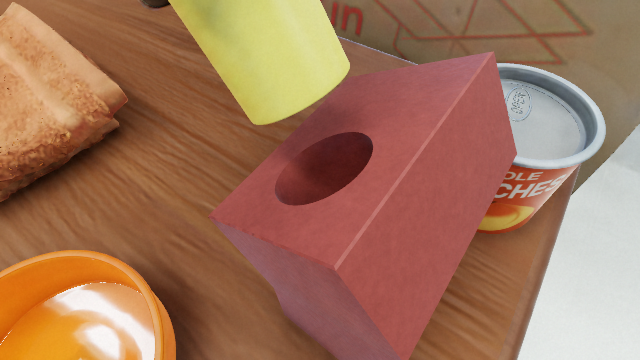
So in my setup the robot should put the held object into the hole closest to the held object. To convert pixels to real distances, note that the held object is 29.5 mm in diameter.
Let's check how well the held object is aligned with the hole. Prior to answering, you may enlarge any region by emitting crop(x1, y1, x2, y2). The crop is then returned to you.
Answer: crop(180, 0, 530, 350)
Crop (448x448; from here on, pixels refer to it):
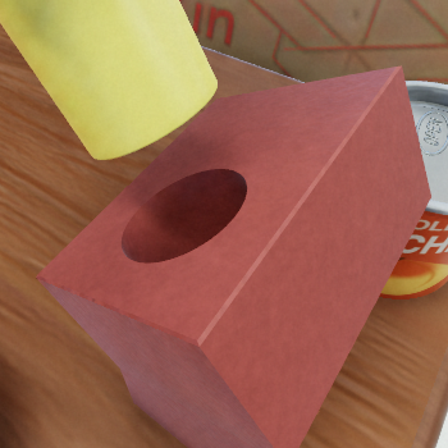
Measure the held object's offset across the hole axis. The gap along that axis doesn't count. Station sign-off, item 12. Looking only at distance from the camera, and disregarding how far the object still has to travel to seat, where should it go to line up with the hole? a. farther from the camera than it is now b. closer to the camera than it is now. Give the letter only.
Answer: b
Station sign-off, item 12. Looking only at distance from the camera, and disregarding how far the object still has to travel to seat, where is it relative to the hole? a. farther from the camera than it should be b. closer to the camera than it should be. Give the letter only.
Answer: a
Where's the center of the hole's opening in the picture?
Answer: x=181, y=212
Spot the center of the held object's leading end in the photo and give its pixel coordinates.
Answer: x=152, y=117
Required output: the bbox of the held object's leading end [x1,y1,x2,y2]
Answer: [91, 78, 218, 160]
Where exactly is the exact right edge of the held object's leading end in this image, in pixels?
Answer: x=215, y=79
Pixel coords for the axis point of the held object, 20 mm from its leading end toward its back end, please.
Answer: x=98, y=23
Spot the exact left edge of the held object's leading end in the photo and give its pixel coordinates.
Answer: x=91, y=155
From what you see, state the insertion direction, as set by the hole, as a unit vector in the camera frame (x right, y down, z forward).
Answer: [0.46, 0.73, 0.50]
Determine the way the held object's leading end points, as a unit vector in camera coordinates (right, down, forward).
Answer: [0.47, 0.74, 0.49]
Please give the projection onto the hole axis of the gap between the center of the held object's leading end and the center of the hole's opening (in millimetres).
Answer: 20.3 mm
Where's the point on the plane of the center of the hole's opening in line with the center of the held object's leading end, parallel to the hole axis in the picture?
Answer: x=196, y=193
